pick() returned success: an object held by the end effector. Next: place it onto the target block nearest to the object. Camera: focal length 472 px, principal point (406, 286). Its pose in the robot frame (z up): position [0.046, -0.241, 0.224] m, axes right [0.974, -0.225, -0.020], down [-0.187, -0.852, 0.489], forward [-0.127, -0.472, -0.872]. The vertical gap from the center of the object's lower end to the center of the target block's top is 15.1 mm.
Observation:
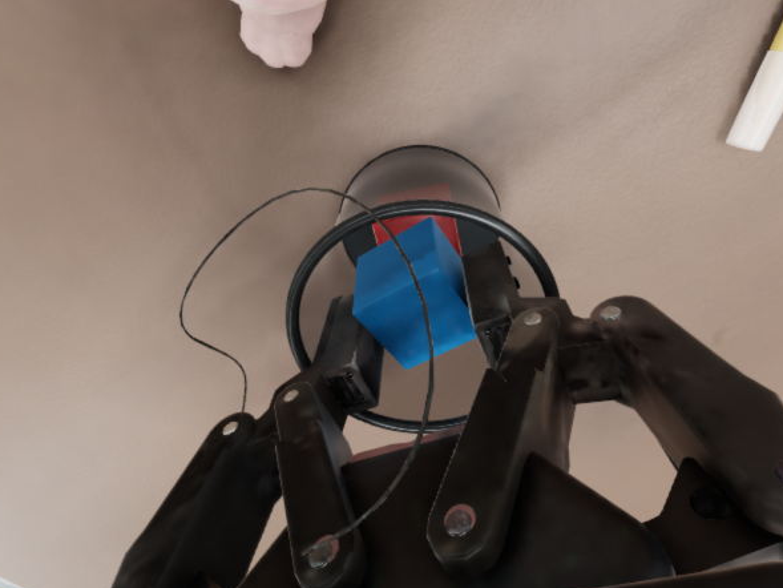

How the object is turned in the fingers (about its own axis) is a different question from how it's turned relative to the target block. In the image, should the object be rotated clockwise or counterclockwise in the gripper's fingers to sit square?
clockwise
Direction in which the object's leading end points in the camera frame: [-0.03, -0.61, 0.79]
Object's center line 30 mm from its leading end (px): (420, 315)
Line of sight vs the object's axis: 35 deg
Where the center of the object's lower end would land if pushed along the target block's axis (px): (416, 251)
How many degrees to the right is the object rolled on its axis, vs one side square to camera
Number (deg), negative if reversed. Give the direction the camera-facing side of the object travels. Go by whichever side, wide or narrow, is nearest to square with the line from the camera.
-28
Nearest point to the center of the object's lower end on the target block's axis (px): (420, 267)
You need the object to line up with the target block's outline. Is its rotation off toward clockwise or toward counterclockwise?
It's off toward counterclockwise.
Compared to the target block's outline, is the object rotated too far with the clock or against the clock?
against
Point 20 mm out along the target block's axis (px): (420, 273)
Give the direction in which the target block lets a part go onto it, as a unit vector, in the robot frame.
[0.00, 0.00, -1.00]
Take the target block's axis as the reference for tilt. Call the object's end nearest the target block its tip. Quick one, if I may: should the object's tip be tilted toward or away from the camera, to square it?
Away
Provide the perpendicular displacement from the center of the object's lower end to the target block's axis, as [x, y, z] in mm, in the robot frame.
[1.5, -0.7, 0.0]
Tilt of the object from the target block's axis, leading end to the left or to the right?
Left
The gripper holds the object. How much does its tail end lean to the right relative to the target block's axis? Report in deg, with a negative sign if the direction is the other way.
3
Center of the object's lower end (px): (416, 266)
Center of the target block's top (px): (420, 251)
